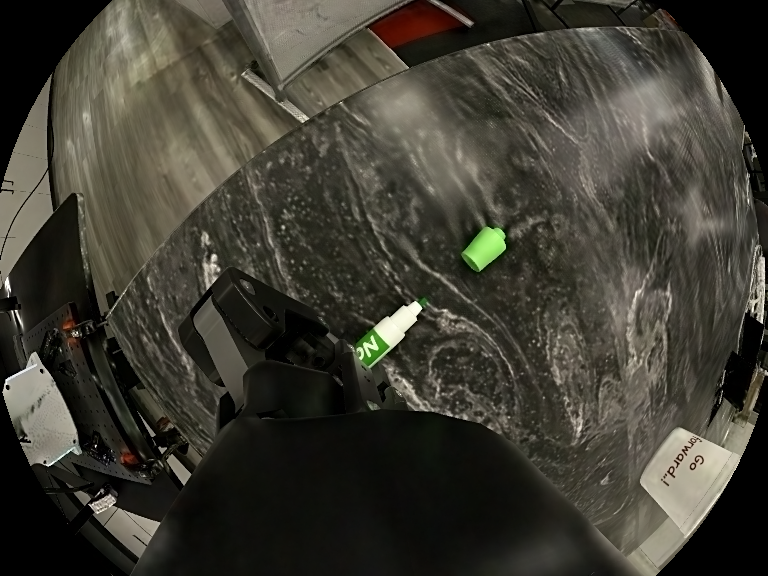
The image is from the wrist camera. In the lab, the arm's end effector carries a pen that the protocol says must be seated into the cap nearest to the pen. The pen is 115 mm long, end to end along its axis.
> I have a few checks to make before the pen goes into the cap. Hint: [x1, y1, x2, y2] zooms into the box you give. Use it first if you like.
[350, 210, 490, 350]
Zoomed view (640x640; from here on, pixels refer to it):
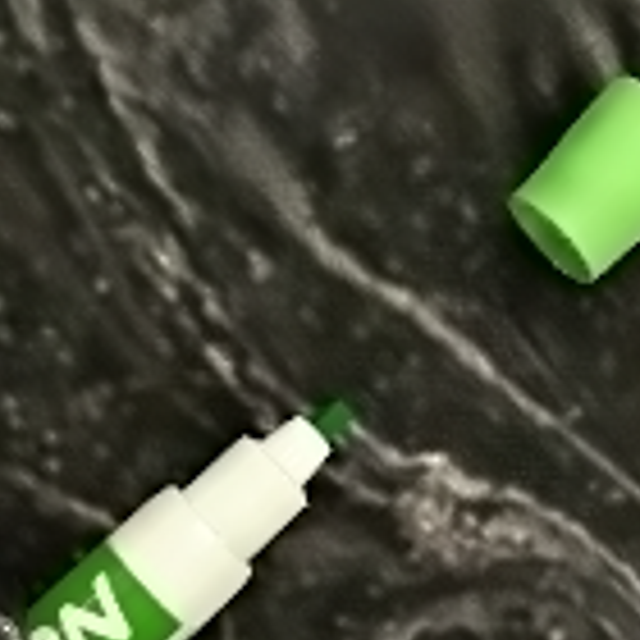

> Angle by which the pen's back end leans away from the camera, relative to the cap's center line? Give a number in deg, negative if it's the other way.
-5

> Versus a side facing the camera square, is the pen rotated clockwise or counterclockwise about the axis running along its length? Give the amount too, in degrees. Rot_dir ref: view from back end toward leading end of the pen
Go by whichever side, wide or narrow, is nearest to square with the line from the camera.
Hard to tell from this view: probably between 43° clockwise and 5° clockwise. I'd look again from closer, or from another side.

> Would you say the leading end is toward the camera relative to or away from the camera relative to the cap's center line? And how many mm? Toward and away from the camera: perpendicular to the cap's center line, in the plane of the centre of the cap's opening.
Hard to tell from this view: probably between 3.0 mm toward and 7.0 mm away. I'd look again from closer, or from another side.
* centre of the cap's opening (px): (550, 241)
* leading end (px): (344, 407)
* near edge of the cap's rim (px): (559, 232)
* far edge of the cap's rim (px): (541, 249)
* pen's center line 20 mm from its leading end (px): (231, 513)
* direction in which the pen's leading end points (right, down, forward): [0.73, -0.68, 0.04]
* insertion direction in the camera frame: [0.73, -0.68, -0.04]
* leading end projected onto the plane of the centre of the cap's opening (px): (533, 227)
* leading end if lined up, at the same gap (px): (359, 423)
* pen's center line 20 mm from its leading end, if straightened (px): (231, 512)
